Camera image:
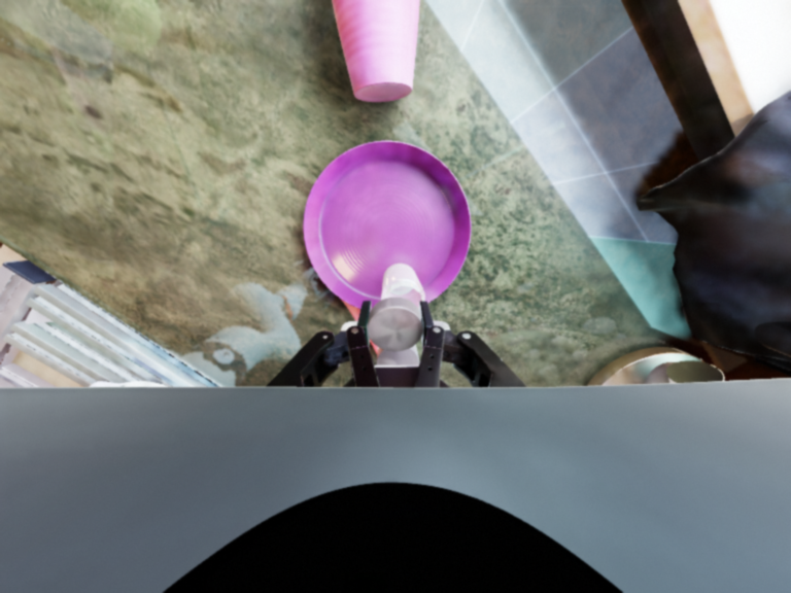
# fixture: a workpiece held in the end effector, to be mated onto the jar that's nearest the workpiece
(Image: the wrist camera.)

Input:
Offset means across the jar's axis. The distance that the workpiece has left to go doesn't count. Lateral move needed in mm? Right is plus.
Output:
9 mm
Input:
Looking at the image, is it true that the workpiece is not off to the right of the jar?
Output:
Yes
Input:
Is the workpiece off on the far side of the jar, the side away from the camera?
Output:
Yes
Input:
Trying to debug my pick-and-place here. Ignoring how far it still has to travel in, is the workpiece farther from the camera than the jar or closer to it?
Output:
Farther
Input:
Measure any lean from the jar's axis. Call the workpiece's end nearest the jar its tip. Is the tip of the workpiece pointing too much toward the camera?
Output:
Yes
